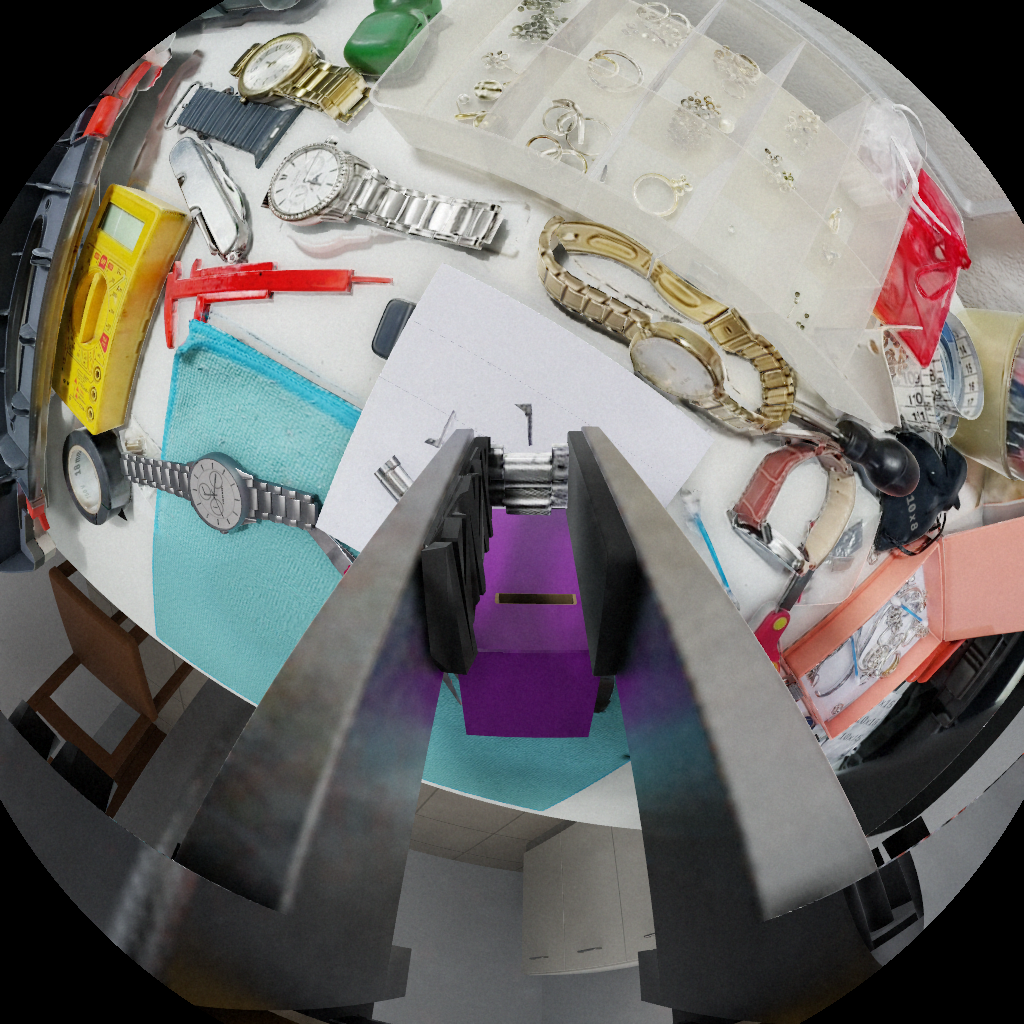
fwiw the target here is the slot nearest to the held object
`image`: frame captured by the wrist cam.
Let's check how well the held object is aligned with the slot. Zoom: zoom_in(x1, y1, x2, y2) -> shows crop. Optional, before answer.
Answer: zoom_in(360, 430, 610, 680)
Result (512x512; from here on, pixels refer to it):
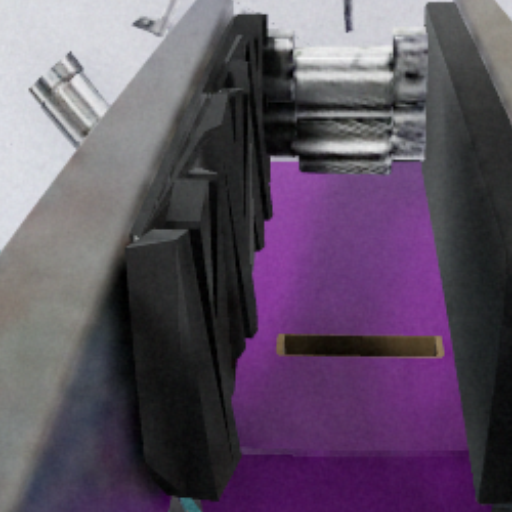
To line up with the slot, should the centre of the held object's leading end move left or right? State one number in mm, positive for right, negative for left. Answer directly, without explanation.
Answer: 2.0
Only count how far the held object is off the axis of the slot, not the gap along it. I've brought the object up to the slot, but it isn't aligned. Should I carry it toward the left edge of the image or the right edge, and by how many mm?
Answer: The right edge, 2.0 mm
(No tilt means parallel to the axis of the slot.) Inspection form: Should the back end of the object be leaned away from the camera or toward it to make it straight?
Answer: The back end should be leaned 6° away from the camera.
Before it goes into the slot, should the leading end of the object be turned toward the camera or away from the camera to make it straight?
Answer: toward
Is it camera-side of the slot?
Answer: Yes.
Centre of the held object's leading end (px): (345, 171)
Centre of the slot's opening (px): (359, 345)
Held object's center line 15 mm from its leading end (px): (343, 38)
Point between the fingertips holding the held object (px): (344, 88)
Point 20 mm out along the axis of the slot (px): (363, 197)
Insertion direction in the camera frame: [0.01, 0.92, 0.39]
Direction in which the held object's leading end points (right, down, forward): [0.03, 0.88, 0.48]
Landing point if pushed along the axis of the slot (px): (343, 354)
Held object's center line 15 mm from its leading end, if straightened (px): (346, 34)
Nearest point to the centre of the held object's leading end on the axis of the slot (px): (364, 164)
